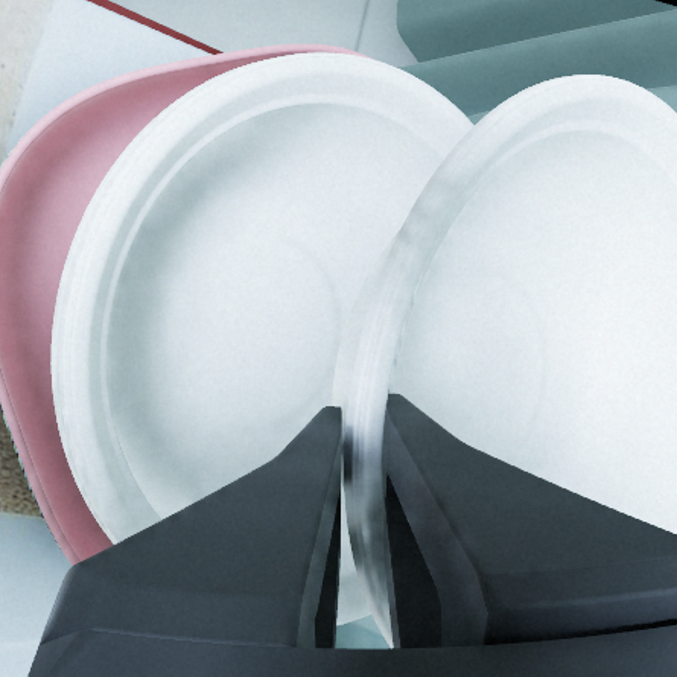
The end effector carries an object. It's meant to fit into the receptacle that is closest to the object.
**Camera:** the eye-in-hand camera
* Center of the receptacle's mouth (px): (357, 352)
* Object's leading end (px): (468, 379)
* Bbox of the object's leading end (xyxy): [340, 220, 566, 532]
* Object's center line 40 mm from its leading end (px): (605, 402)
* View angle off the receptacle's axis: 40°
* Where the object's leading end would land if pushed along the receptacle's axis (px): (442, 374)
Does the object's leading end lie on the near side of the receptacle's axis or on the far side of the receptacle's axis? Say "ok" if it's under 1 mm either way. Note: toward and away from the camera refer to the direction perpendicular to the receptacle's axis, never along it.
Far side
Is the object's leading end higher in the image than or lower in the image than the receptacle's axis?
Lower
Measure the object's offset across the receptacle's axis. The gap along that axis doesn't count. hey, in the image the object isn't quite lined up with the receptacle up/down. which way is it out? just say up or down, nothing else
down
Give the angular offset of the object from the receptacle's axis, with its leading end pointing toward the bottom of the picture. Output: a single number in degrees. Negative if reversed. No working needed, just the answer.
-1
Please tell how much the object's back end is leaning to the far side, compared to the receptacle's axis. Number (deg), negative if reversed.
-1
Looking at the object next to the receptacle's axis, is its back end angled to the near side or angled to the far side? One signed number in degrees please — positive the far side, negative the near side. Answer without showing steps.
-1
